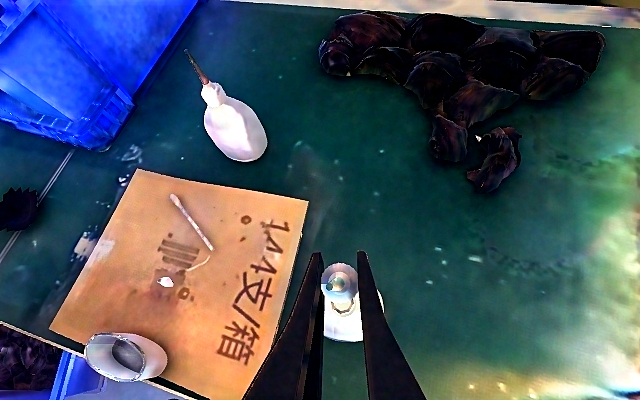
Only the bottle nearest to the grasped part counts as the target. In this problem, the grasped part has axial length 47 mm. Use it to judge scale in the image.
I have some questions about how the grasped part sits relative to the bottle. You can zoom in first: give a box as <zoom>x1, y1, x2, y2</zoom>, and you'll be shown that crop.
<zoom>290, 240, 390, 340</zoom>
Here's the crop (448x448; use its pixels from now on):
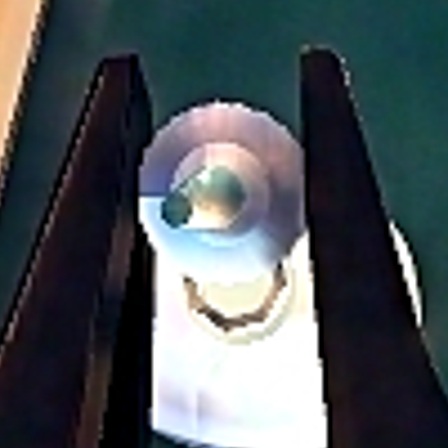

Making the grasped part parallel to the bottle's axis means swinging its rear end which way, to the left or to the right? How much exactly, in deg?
1° right

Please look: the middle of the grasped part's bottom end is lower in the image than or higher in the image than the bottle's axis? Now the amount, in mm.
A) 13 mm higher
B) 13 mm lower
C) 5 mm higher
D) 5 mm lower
C

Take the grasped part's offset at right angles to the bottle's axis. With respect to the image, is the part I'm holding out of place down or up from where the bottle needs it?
up

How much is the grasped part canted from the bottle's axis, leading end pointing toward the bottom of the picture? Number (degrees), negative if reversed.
-11

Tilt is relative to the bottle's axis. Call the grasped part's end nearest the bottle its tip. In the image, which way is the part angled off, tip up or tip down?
Tip up
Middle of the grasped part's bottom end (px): [230, 189]
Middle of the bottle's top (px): [233, 275]
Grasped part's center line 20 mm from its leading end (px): [212, 196]
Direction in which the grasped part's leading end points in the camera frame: [0.14, 0.22, 0.96]
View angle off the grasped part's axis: 5°
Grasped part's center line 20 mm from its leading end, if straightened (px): [213, 150]
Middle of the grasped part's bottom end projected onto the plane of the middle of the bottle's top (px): [251, 235]
